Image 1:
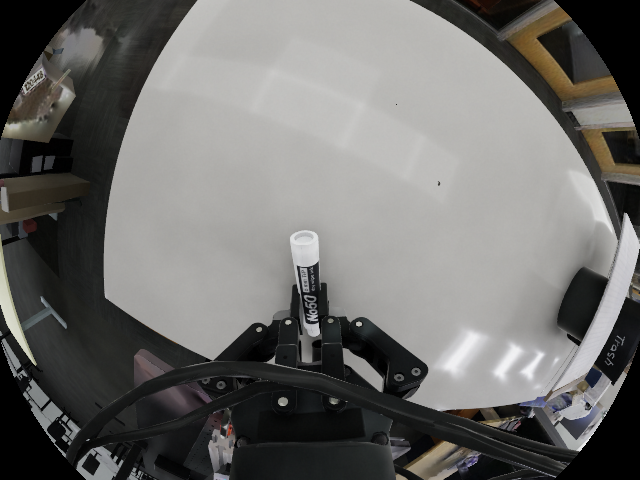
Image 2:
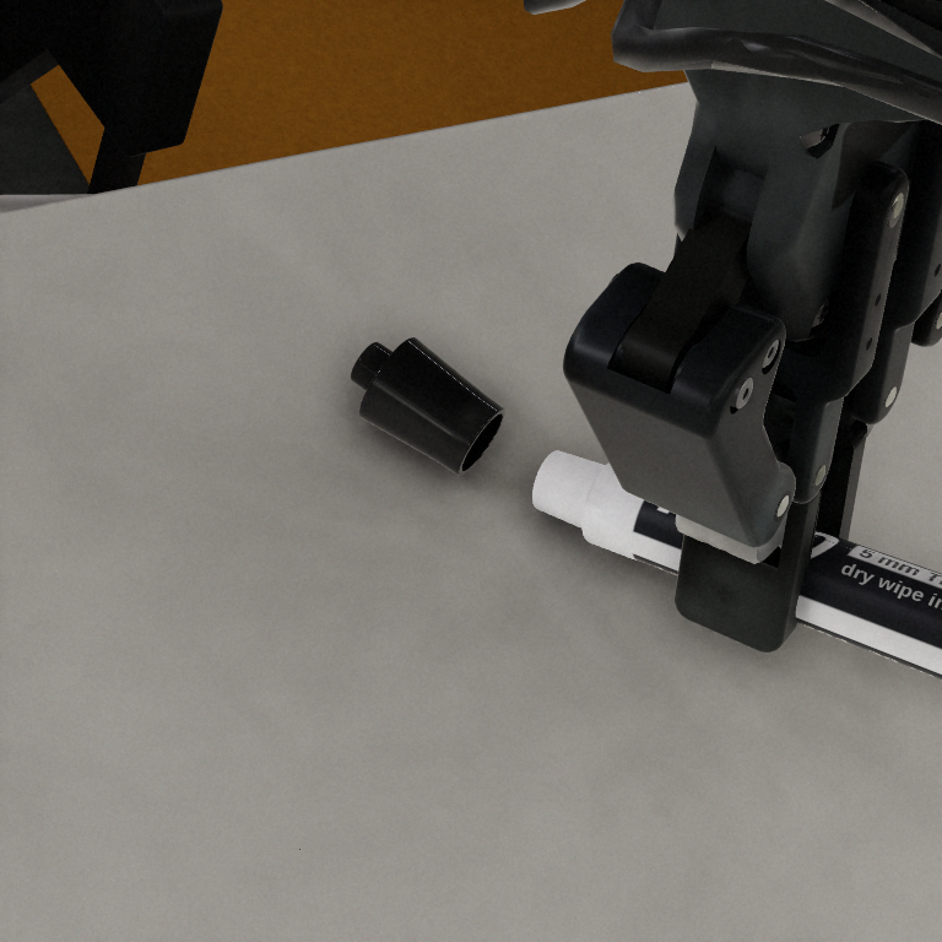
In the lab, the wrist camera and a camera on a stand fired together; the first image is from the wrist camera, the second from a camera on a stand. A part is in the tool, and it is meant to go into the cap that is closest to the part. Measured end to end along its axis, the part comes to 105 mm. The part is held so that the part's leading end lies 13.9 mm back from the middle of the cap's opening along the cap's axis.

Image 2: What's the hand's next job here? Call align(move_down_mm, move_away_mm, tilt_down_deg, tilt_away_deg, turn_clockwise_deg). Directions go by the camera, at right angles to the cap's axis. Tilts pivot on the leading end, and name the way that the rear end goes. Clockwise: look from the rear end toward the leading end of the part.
align(1.3, -5.0, 13, 15, 0)
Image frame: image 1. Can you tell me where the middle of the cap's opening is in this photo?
(319, 343)
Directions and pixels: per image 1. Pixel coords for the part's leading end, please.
(314, 331)
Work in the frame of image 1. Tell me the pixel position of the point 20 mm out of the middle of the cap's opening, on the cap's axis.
(318, 327)
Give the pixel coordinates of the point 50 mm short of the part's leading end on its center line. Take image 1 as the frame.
(309, 296)
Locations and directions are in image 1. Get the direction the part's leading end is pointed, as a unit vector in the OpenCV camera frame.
[0.05, 0.84, 0.54]
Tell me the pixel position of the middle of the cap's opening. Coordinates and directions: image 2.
(482, 442)
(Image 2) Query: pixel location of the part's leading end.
(548, 479)
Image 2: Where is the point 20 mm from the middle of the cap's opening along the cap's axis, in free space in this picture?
(567, 501)
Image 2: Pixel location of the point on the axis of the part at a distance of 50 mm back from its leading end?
(780, 566)
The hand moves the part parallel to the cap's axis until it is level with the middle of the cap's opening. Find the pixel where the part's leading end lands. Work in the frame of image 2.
(490, 439)
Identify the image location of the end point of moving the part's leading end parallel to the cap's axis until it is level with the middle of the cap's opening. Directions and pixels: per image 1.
(315, 342)
